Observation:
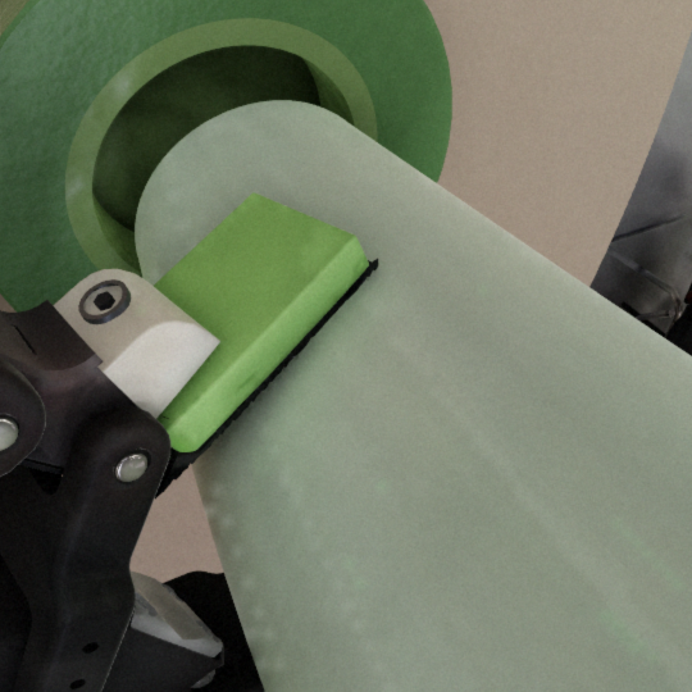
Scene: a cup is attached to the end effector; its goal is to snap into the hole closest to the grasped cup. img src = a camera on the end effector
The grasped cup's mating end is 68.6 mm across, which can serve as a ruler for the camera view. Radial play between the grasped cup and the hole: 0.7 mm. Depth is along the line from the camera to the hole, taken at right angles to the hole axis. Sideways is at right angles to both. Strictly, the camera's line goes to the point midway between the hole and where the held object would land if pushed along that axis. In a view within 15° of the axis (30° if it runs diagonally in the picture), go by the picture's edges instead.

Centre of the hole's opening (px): (232, 178)
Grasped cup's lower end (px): (258, 214)
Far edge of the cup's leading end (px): (308, 286)
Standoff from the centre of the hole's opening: 0.0017 m
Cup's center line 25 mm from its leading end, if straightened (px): (297, 270)
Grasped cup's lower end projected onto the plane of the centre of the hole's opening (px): (256, 210)
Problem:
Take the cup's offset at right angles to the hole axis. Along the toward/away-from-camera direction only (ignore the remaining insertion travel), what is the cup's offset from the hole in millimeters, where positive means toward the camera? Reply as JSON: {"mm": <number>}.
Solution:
{"mm": -13.1}
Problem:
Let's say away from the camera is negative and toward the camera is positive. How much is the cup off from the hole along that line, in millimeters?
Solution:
-13.1 mm
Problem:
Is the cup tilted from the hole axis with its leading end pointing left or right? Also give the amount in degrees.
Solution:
0 deg
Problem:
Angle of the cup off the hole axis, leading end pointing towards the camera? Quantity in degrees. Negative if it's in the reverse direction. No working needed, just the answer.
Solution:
-1
